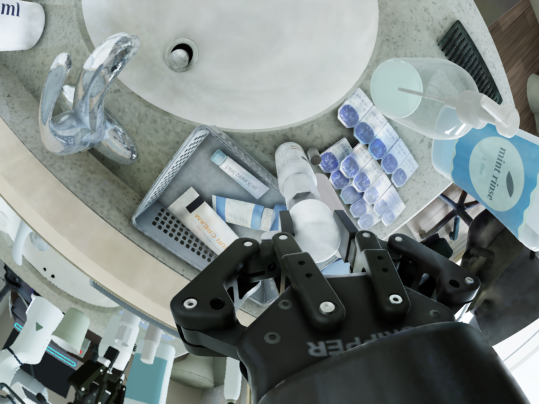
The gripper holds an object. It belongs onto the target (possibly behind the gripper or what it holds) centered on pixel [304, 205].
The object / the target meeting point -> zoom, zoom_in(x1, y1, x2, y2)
zoom_in(240, 160, 360, 280)
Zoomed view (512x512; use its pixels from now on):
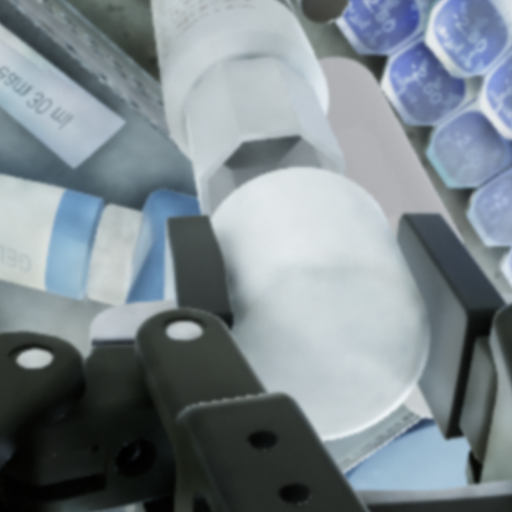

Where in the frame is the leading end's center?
(294, 253)

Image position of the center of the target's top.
(274, 195)

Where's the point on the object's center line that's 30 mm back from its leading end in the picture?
(322, 341)

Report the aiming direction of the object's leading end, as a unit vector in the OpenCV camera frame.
[0.00, -0.38, 0.93]

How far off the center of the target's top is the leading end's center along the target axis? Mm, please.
12 mm

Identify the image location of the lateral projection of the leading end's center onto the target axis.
(285, 231)

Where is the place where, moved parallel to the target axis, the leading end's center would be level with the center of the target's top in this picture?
(283, 216)

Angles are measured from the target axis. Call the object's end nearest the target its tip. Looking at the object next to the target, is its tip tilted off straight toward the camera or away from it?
Its tip is tilted off away from the camera.

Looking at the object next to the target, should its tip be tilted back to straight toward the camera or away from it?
Its tip should be tilted back toward the camera.

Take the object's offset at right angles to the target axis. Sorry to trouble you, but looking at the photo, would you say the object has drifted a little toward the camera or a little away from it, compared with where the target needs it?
away

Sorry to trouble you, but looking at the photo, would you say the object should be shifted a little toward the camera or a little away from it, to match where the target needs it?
toward

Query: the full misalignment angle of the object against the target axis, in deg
8°
